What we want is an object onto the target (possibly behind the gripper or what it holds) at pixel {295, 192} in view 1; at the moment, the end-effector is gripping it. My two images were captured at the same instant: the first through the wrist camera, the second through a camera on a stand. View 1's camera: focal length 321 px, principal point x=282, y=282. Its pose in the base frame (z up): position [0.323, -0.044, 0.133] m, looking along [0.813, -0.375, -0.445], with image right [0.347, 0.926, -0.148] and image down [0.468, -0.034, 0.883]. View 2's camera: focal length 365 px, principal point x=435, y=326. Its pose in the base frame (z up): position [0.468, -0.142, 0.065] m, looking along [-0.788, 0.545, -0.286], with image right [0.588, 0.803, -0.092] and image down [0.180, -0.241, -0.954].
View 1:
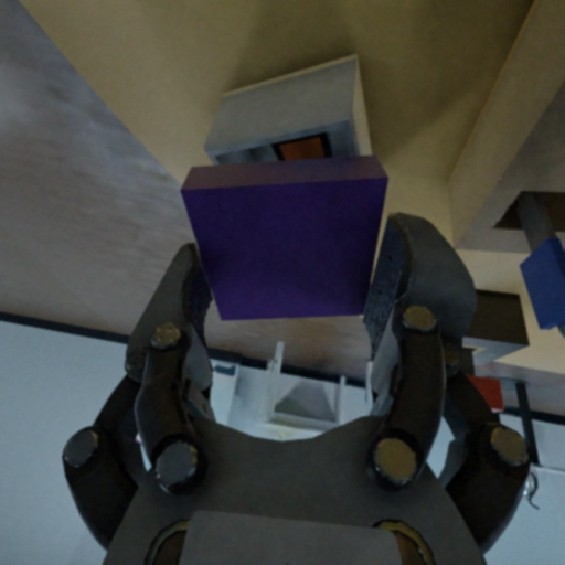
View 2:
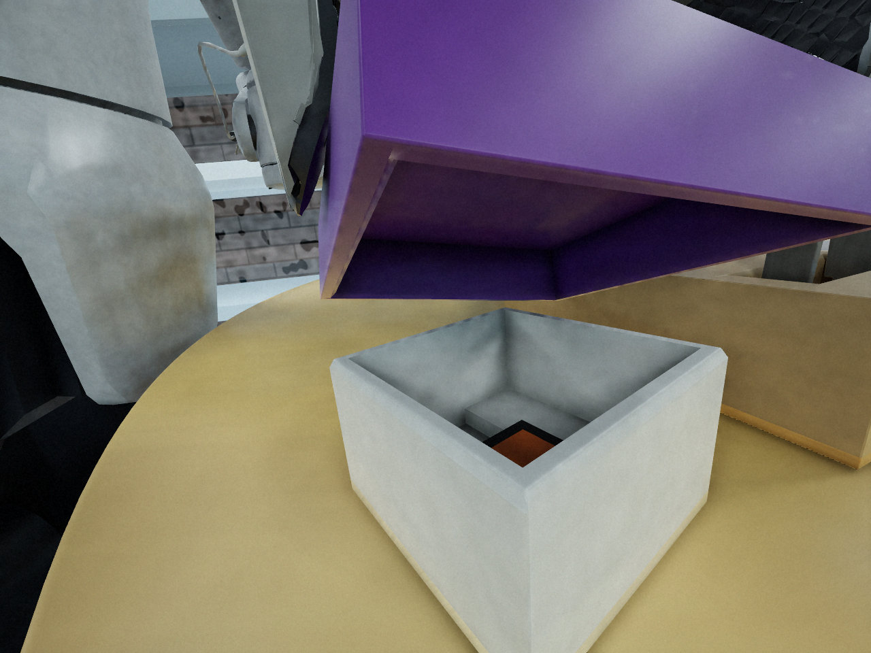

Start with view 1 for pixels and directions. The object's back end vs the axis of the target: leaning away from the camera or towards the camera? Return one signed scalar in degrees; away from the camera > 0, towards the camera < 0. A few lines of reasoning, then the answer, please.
If it were straight, the object would be seen about 55° from end-on
It's seen about 36° from end-on
Its back end leans 55 - 36 = 19° towards the camera, so its leading end points away from the camera
So: -19

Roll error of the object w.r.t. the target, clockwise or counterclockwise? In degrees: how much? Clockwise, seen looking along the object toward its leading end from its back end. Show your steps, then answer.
Across its leading end, its midline runs from x=211, y=240 to x=366, y=232
Matched to the target, that would run from x=218, y=256 to x=366, y=214
So it's rolled about 15° clockwise
So: Clockwise, 15°

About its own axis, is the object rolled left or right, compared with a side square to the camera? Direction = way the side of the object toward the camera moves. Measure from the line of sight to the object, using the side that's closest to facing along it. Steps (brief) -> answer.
Across its leading end, its midline runs from x=211, y=240 to x=366, y=232
Square to the camera, that would run from x=210, y=237 to x=366, y=235
So it's rolled about 3° left
So: Left

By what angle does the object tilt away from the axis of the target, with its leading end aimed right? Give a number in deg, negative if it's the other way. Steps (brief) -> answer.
Leading end at x=288, y=236
10 mm back along its center line: x=288, y=251
If it were straight, that would be at x=284, y=256
The difference has a component of 2.6 px right
At about 2.46 px/mm, that's 2.6 / 2.46 = 1.1 mm
Its back end leans asin(1.1 / 10) = 6° that way, so its leading end points left
So: -6

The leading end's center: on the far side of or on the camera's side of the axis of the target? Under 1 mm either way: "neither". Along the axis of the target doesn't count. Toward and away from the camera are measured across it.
Far side

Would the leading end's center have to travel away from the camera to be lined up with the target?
No
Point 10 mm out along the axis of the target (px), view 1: x=292, y=210
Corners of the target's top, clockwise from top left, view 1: x=202, y=150, x=351, y=117, x=372, y=226, x=261, y=237
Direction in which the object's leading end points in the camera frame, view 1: [0.01, -0.69, 0.72]
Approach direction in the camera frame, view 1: [0.15, -0.88, 0.45]
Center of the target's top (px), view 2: x=510, y=353
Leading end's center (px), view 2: x=523, y=272
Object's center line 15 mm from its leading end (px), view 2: x=518, y=189
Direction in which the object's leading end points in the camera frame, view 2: [0.05, 1.00, -0.07]
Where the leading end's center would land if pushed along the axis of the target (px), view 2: x=526, y=367
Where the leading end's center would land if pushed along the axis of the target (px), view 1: x=293, y=203

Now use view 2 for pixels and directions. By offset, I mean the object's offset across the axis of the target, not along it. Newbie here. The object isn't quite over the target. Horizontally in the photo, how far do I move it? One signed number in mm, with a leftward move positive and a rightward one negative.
+3.0 mm

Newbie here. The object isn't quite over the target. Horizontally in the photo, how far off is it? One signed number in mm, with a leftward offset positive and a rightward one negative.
-3.0 mm
